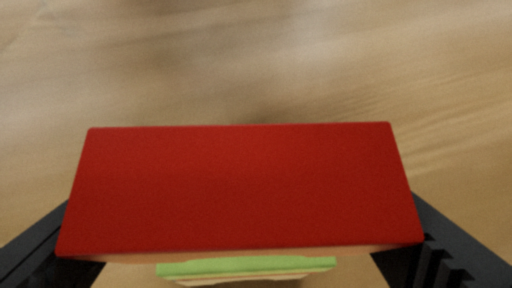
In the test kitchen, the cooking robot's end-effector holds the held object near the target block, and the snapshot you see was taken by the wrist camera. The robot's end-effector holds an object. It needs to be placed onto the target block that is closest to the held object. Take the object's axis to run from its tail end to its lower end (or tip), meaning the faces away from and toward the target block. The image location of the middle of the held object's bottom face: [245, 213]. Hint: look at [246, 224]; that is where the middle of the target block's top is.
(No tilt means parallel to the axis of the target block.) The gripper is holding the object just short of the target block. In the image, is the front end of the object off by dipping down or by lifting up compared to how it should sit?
up
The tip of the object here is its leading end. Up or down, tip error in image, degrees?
Up 5°
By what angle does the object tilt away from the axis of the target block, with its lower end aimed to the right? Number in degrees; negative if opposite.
0
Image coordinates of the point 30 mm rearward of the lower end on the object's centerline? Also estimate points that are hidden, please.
[243, 179]
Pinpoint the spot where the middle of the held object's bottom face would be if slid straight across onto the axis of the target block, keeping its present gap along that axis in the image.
[245, 206]
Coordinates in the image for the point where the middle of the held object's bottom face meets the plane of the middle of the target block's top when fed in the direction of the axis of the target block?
[245, 231]
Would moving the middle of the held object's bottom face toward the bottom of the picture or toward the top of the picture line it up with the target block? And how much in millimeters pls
up, 2.2 mm
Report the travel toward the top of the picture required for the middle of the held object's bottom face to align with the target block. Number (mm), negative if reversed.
+2.2
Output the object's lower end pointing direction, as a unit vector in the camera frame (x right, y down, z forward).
[-0.02, 0.44, 0.90]
